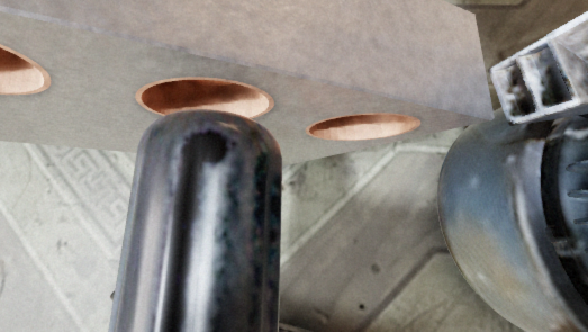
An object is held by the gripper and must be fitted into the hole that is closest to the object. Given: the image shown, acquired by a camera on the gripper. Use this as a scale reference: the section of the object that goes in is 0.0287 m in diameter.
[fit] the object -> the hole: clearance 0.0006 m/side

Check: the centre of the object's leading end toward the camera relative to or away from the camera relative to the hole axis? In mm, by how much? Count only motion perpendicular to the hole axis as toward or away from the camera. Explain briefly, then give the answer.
Leading end at (214, 123), hole at (206, 104)
Gap along the axis ≈ 7.2 mm
Pushed straight in, it lands at (215, 91)
Its miss has a component of 13.2 px toward the camera
Scale that way ≈ 1.5 px/mm
Offset = 13.2 / 1.5 = 8.8 mm
Answer: Toward, 8.8 mm
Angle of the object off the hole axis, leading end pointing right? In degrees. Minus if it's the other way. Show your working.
Leading end at (214, 123)
30 mm back along its center line: (197, 280)
If it were straight, that would be at (208, 279)
The difference has a component of 10.8 px left
At about 5.46 px/mm, that's 10.8 / 5.46 = 2.0 mm
Its tail end leans asin(2.0 / 30) = 4° that way, so its leading end points right
Answer: 4
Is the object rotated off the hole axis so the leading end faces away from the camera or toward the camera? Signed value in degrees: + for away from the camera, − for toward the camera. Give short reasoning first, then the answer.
If it were straight, the object would be seen about 75° from end-on
It's seen about 73° from end-on
Its tail end leans 75 - 73 = 2° toward the camera, so its leading end points away from the camera
Answer: 2
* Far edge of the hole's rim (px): (205, 121)
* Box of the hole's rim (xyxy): [141, 79, 268, 121]
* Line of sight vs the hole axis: 71 degrees
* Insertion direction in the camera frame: [0.02, -0.97, 0.25]
